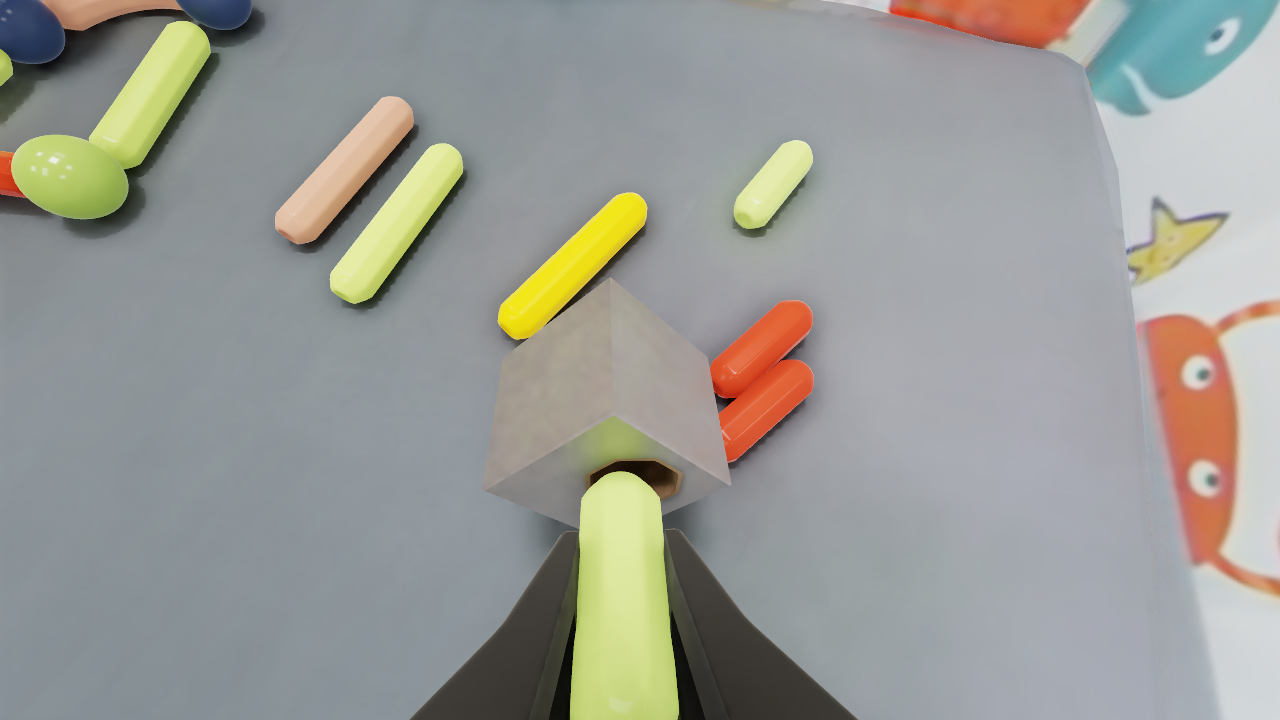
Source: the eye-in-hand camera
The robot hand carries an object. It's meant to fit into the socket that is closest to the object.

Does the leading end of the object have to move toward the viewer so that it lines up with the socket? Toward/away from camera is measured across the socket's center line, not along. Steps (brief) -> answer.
Leading end at (620, 486), socket at (633, 484)
Gap along the axis ≈ 1.4 mm
Pushed straight in, it lands at (619, 481)
Its miss has a component of 3.6 px toward the viewer
Scale that way ≈ 2.08 px/mm
Offset = 3.6 / 2.08 = 1.7 mm
Answer: no
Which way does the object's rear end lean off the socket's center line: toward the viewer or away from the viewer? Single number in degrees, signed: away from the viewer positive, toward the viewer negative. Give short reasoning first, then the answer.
If it were straight, the object would be seen about 61° from end-on
It's seen about 51° from end-on
Its rear end leans 61 - 51 = 10° toward the viewer, so its leading end points away from the viewer
Answer: -10
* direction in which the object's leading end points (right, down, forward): [-0.04, -0.61, 0.79]
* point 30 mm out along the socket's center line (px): (640, 615)
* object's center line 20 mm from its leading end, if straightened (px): (622, 570)
